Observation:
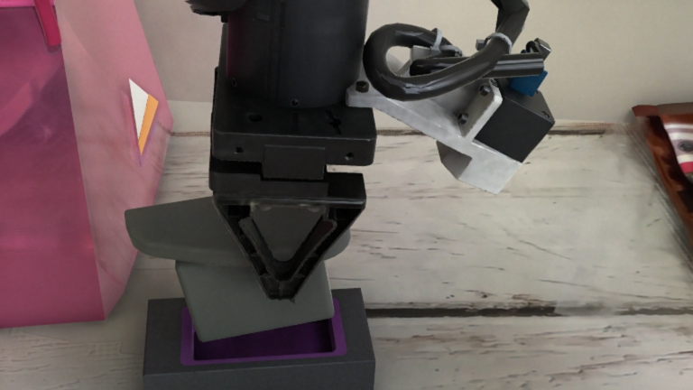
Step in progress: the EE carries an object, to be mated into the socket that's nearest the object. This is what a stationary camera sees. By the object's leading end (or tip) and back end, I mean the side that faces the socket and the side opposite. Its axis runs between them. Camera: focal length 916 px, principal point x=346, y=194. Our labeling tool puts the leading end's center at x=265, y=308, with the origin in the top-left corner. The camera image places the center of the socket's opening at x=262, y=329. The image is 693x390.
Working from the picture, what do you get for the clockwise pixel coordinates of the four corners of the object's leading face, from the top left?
x=200, y=299, x=327, y=275, x=334, y=319, x=200, y=344
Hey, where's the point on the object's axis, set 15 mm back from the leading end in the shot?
x=260, y=287
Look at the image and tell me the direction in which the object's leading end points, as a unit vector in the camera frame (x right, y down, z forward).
[0.14, 0.79, 0.59]
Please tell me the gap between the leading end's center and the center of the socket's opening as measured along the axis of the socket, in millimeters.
12 mm
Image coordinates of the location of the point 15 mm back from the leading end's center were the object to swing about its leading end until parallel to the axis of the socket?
x=265, y=287
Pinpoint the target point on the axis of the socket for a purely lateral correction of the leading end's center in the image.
x=262, y=313
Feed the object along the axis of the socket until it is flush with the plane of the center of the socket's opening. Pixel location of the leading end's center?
x=266, y=325
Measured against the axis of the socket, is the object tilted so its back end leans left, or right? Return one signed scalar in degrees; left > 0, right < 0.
10
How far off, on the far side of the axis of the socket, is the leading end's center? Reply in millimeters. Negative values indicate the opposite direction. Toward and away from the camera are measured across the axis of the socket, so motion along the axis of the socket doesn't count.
3
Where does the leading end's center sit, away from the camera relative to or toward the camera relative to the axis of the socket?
away
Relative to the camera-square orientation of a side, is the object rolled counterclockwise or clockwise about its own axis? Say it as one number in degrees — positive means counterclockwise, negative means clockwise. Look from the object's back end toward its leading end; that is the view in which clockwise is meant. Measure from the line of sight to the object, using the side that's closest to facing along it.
-7
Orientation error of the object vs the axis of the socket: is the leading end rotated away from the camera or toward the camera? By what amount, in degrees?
0°
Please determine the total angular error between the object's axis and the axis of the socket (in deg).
10°
